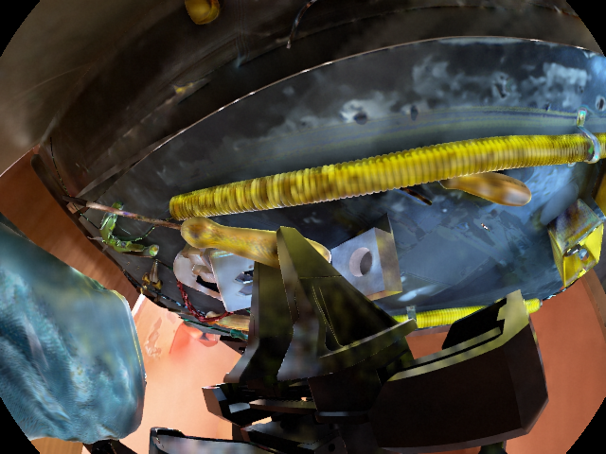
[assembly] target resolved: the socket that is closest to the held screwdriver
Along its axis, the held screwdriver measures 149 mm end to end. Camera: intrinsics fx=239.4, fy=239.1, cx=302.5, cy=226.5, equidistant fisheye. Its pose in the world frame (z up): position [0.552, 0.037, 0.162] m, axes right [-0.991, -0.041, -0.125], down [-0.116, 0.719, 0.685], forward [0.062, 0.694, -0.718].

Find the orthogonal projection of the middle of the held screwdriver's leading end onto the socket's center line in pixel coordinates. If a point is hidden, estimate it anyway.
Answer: x=323, y=254

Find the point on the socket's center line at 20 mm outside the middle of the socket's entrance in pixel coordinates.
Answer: x=341, y=257

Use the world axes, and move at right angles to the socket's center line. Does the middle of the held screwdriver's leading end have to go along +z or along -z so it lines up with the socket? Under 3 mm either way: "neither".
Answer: -z

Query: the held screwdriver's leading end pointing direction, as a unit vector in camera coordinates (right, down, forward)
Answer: [0.81, 0.22, 0.55]

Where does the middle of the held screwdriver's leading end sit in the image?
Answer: x=325, y=259

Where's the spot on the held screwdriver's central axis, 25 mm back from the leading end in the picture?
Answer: x=292, y=253

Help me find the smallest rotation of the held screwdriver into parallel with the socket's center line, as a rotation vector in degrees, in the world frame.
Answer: [0, 0, 0]

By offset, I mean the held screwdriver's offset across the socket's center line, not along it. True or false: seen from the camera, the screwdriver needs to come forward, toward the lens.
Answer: False

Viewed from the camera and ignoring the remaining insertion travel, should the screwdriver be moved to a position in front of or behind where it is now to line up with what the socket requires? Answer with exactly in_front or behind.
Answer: behind

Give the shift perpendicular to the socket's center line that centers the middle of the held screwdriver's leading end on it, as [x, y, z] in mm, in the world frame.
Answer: [1.5, -0.2, -4.0]

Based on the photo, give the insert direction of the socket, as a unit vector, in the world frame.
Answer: [-0.79, 0.51, -0.33]

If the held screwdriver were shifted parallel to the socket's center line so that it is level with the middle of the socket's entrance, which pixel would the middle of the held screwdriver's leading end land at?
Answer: x=362, y=266
